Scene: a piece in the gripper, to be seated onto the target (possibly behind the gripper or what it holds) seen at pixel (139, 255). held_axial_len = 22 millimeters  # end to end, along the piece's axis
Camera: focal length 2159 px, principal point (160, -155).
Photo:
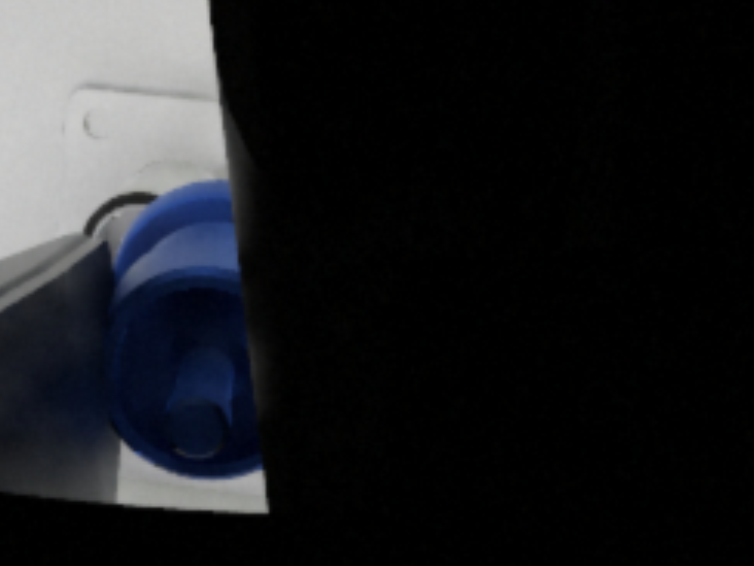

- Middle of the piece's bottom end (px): (223, 283)
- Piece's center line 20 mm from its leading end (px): (199, 411)
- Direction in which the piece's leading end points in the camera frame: [0.10, -0.17, 0.98]
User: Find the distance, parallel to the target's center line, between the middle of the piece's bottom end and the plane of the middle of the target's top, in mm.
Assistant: Hard to tell when looking along the axis: roughly 0 to 13 mm. A side view would settle it.
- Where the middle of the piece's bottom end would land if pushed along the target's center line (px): (225, 279)
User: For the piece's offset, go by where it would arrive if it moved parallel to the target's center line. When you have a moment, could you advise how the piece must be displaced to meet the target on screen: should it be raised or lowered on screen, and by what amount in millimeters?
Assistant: Raised, 1.4 mm
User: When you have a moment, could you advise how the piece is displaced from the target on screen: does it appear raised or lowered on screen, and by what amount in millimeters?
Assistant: Lowered, 1.4 mm
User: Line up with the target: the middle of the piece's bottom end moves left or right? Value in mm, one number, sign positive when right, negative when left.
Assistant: -5.8
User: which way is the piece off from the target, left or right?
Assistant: right
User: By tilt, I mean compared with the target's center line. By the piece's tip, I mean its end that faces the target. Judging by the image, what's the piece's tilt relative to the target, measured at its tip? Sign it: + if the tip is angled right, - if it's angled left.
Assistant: -3.8°
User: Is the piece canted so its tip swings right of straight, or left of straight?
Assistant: Left
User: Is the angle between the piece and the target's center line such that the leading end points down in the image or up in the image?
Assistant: Up
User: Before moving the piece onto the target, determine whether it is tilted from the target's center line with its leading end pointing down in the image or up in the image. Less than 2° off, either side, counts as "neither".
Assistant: Up
